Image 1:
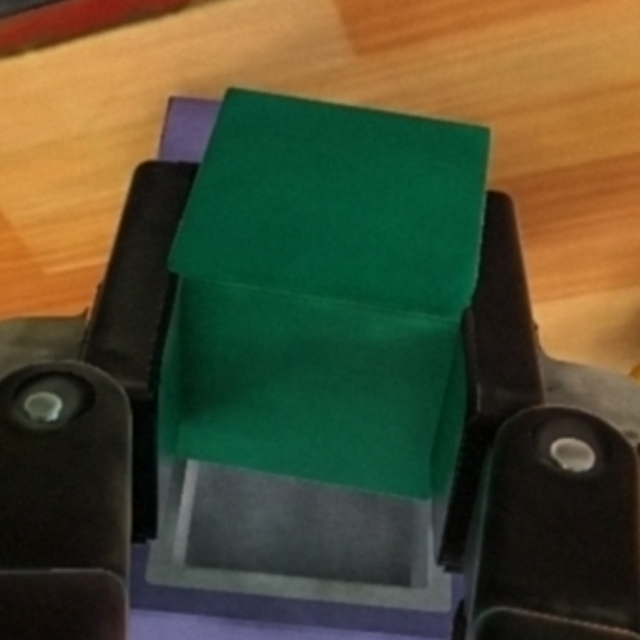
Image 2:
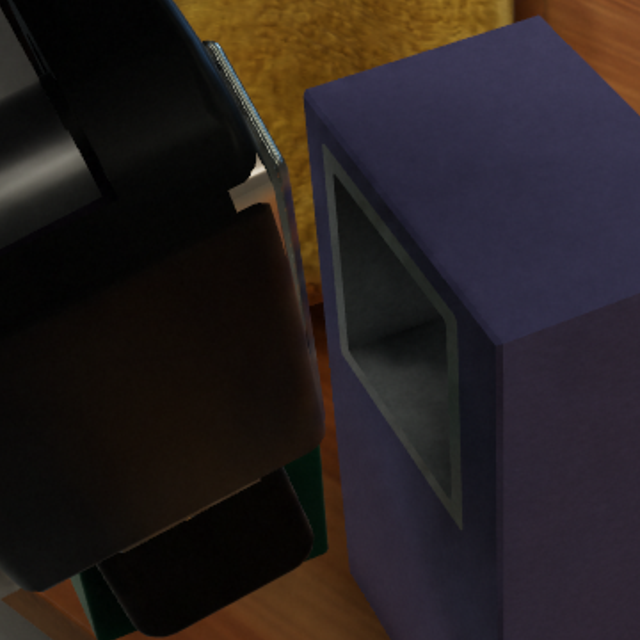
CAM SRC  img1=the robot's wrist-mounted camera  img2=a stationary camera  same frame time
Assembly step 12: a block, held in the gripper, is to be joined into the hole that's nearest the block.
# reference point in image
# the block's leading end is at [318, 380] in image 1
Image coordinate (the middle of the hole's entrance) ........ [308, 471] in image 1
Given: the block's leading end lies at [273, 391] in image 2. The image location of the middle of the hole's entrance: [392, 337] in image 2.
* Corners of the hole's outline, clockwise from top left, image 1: [202, 366], [429, 388], [427, 589], [171, 564]
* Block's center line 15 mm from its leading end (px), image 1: [328, 290]
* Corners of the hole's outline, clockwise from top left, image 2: [332, 170], [446, 321], [451, 503], [348, 350]
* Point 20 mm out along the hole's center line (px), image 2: [237, 394]
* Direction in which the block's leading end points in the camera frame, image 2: [0.90, -0.35, 0.26]
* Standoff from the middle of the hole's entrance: 15.7 mm
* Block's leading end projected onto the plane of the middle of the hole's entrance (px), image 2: [393, 348]
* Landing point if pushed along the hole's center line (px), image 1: [309, 459]
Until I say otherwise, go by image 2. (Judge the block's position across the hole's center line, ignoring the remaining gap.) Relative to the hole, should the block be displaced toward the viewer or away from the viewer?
Toward the viewer
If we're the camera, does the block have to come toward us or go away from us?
toward us
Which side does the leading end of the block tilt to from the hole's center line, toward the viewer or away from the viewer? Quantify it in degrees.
1° toward
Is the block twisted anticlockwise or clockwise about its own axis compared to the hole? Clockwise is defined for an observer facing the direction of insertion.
Clockwise
